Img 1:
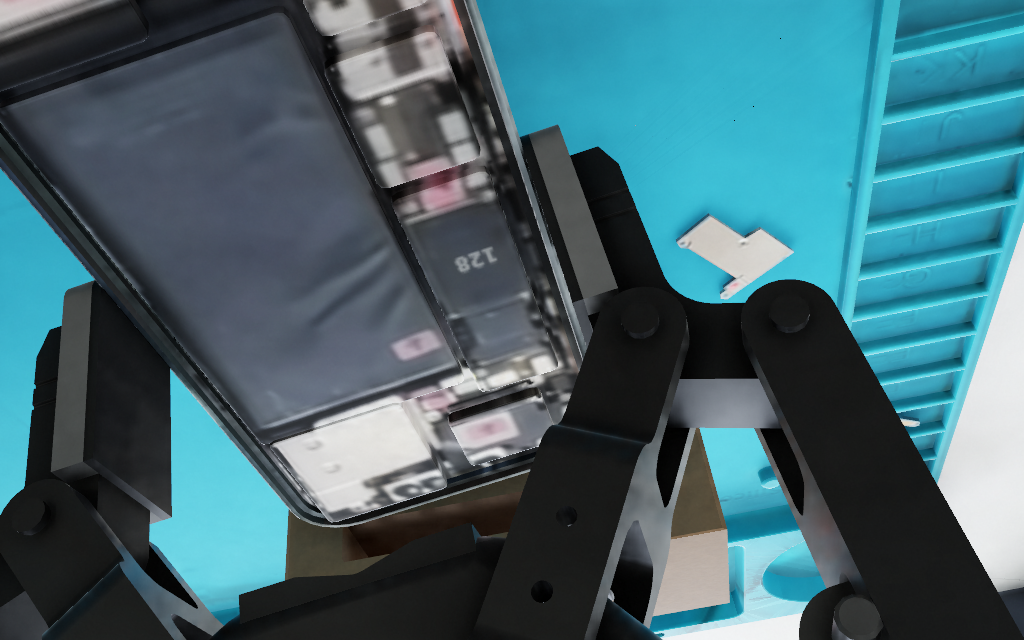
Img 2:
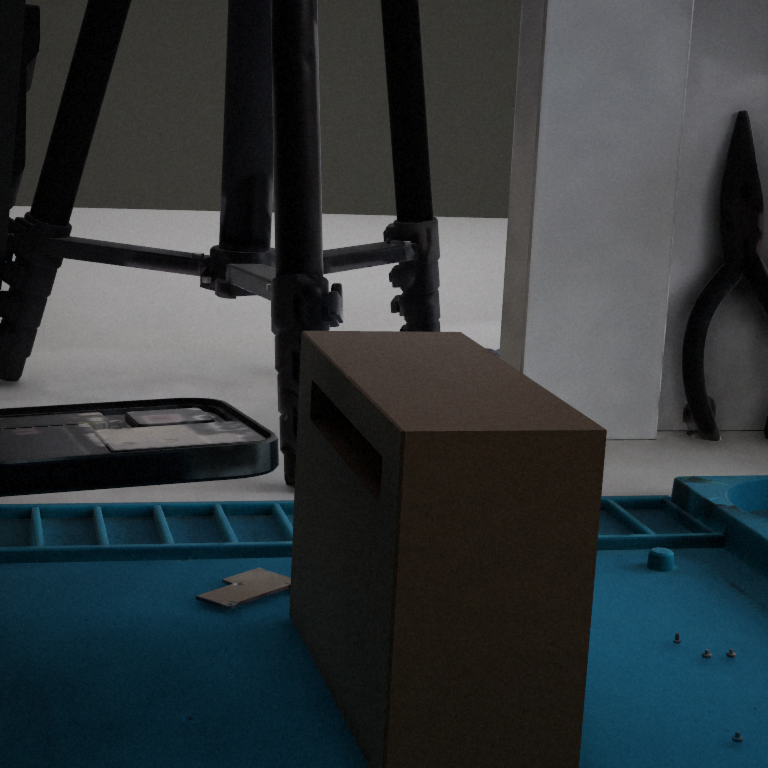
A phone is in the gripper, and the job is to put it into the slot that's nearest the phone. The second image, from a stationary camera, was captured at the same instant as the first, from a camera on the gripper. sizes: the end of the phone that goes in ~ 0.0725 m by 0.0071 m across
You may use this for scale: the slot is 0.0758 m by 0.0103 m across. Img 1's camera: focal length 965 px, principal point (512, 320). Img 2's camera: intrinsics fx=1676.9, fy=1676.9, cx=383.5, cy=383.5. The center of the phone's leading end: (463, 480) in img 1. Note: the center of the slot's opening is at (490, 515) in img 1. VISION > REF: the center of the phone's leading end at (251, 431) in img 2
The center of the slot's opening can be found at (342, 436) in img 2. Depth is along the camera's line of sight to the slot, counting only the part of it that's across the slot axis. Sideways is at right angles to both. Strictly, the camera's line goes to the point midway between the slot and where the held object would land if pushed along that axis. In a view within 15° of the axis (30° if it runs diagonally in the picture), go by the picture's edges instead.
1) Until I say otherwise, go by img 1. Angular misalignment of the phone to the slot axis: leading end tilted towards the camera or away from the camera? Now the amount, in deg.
4° towards
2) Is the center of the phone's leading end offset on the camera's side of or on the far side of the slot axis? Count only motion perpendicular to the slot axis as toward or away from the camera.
Camera's side
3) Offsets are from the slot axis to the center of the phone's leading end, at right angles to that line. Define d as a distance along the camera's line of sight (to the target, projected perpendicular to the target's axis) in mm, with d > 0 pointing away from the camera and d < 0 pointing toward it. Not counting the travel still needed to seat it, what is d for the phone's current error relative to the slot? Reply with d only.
-1.2
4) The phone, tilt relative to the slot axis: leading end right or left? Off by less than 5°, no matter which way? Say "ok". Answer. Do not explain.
ok
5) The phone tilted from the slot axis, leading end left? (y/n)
No
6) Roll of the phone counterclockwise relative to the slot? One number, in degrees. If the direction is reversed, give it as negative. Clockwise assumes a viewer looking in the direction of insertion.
+5
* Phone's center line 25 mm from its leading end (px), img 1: (428, 418)
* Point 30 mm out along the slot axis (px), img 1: (463, 452)
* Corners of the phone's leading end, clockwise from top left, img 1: (340, 505), (584, 428), (591, 453), (342, 531)
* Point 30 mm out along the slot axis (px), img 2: (213, 437)
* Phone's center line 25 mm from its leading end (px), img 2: (141, 438)
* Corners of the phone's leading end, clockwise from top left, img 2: (222, 398), (283, 436), (284, 469), (223, 427)
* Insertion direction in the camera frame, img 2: [0.97, 0.00, 0.24]
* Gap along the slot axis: 21.8 mm
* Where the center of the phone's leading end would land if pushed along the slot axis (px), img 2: (345, 430)
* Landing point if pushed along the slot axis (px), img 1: (483, 524)
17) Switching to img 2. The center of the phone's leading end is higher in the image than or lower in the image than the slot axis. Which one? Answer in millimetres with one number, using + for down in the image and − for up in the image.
-1.3
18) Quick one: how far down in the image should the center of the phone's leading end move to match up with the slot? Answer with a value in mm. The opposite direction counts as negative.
+1.3
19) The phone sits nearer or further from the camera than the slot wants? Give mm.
Nearer, 2.4 mm.
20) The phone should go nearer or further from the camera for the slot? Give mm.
Further, 2.4 mm.
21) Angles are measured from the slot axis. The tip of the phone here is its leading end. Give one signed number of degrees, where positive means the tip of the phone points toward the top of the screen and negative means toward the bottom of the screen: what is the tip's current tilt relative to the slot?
3
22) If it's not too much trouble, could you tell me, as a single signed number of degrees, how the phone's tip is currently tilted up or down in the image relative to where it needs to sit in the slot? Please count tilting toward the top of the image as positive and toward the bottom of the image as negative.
+3°
